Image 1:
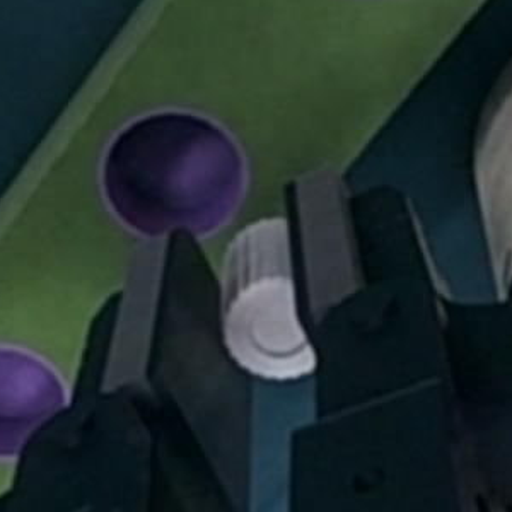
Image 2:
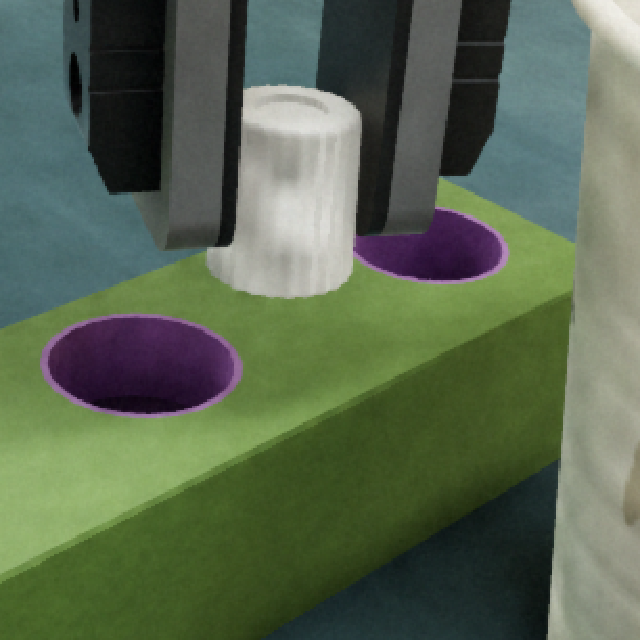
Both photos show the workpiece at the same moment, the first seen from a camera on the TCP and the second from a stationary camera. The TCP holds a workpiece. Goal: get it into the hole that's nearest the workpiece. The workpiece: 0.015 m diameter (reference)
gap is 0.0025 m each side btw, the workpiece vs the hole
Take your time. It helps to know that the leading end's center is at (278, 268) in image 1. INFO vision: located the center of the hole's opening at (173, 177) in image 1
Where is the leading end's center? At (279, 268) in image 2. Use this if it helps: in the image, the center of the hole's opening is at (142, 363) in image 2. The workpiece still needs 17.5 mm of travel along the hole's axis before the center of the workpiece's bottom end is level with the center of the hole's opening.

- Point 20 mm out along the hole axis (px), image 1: (168, 241)
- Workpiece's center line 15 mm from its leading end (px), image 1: (279, 319)
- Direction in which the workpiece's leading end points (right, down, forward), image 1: [-0.01, -0.35, 0.94]
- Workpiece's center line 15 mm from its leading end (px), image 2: (289, 134)
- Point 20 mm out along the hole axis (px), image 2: (153, 202)
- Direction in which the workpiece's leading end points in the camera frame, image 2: [-0.13, 0.91, 0.39]
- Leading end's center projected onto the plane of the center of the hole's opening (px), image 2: (264, 409)
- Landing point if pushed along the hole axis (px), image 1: (273, 211)
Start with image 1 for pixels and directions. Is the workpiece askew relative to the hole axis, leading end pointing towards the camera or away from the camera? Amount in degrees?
Away, 4 deg
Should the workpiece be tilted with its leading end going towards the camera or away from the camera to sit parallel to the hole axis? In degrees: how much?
Towards, 4 deg
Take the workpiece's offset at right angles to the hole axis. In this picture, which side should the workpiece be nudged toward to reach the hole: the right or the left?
It should be nudged toward the left.
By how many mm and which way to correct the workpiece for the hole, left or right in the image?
15 mm left
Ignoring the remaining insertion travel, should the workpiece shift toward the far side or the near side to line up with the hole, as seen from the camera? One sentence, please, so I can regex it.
It should shift toward the near side.
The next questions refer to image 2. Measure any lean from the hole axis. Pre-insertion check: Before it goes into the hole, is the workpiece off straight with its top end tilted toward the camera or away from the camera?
Its top end is tilted 4° away from the camera.
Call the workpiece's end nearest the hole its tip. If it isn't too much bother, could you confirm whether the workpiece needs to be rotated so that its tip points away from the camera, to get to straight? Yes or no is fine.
Yes
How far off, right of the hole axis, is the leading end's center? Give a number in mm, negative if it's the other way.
14
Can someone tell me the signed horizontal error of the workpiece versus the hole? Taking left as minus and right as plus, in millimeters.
+14 mm
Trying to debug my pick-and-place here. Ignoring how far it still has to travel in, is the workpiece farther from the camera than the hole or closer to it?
Closer
